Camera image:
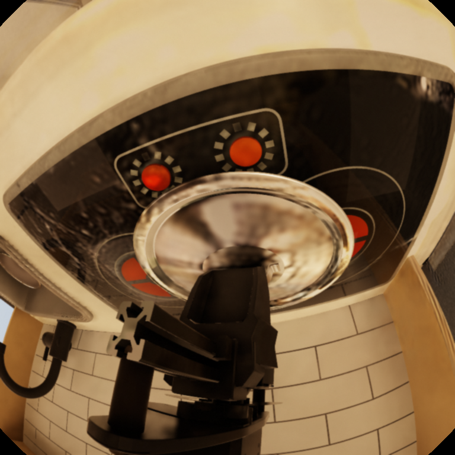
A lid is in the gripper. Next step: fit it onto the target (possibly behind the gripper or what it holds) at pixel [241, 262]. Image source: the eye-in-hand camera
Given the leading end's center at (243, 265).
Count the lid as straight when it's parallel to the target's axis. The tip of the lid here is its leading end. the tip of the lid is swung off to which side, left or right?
right
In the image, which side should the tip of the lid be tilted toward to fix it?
Left
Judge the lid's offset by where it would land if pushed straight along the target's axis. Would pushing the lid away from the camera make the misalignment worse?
No
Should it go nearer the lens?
No
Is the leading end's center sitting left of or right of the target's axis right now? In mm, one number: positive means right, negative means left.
1.2
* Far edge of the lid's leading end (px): (246, 303)
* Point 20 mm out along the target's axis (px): (243, 292)
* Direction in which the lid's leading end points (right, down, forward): [0.06, -0.71, 0.70]
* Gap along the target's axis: 17.3 mm
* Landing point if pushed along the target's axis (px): (240, 237)
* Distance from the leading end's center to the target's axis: 20.9 mm
